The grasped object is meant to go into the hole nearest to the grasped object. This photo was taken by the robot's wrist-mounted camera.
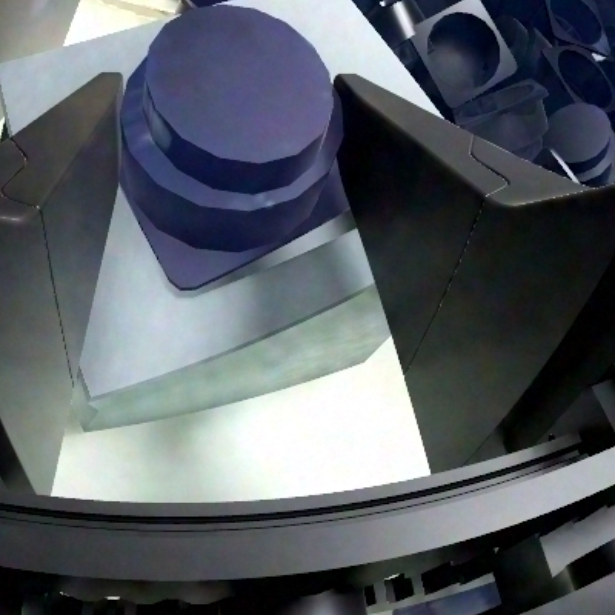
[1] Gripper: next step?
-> Turn the grasped object 5° clockwise, as seen from its tail end. Shift the grasped object 0.28 cm right and 0.21 cm away from the camera. Then guide it straight in.

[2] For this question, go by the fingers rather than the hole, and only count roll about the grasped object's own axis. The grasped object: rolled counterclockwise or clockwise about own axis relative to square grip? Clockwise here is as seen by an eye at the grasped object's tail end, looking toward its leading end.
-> counterclockwise
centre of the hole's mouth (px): x=238, y=158
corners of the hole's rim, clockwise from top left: x=93, y=104, x=285, y=45, x=393, y=210, x=171, y=305
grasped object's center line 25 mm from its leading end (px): x=236, y=89
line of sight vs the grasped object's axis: 31°

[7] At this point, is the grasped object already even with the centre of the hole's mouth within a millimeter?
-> yes
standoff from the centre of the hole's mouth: 0.09 cm
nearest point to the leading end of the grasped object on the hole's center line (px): x=239, y=156
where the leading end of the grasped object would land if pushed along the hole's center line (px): x=224, y=165
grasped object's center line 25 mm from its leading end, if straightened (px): x=235, y=91
